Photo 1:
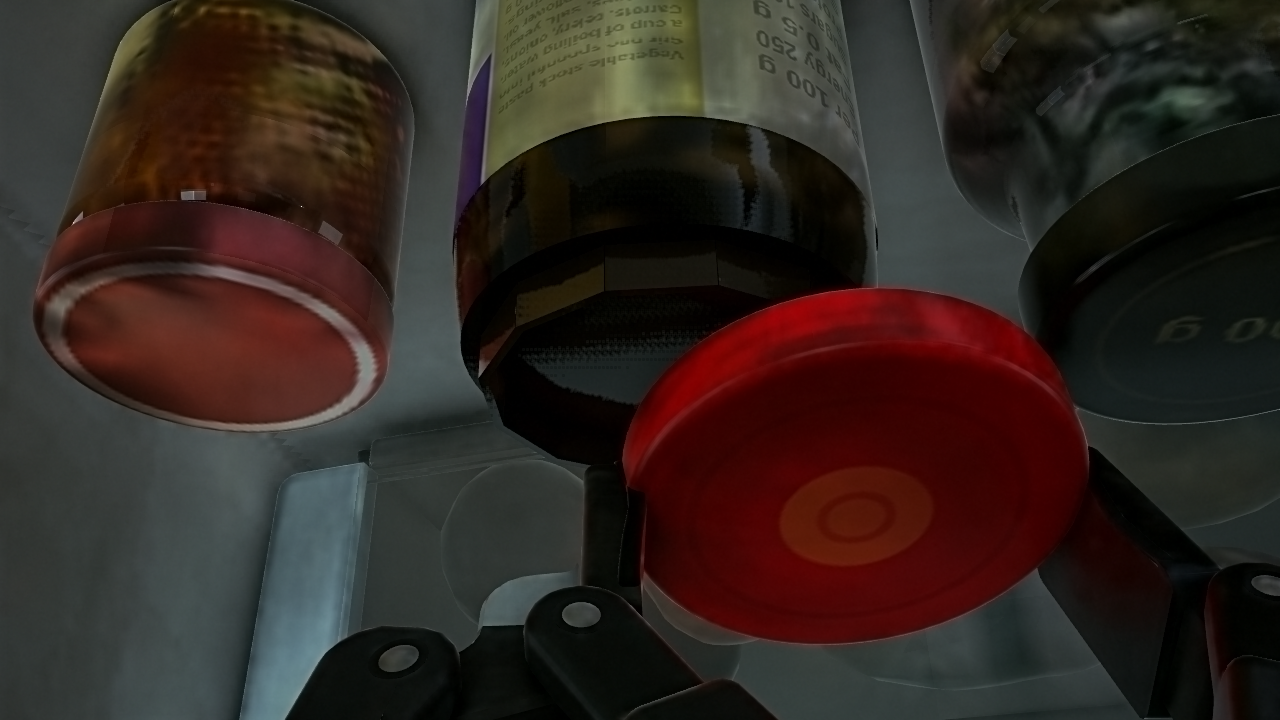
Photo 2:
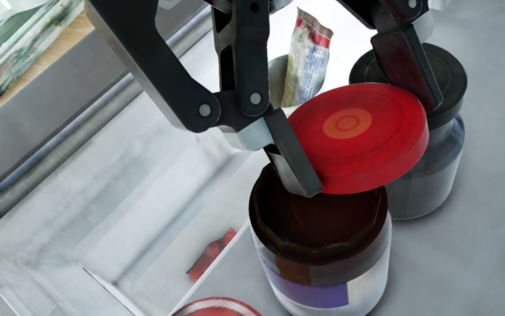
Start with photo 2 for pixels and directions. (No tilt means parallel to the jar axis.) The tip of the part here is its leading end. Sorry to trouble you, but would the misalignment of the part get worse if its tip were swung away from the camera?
No

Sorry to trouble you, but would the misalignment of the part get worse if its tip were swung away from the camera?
No

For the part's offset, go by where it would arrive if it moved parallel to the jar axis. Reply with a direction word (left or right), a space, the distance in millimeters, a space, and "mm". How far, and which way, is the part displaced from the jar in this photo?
right 18.1 mm

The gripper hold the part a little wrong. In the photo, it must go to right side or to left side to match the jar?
Left side

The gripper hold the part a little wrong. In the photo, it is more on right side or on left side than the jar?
Right side

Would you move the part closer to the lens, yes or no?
Yes

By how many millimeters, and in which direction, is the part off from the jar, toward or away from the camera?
17.0 mm away from the camera

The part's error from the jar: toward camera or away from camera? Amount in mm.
Away from camera, 17.0 mm.

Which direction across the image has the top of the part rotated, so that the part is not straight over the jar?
Left

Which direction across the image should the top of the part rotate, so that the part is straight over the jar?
Right
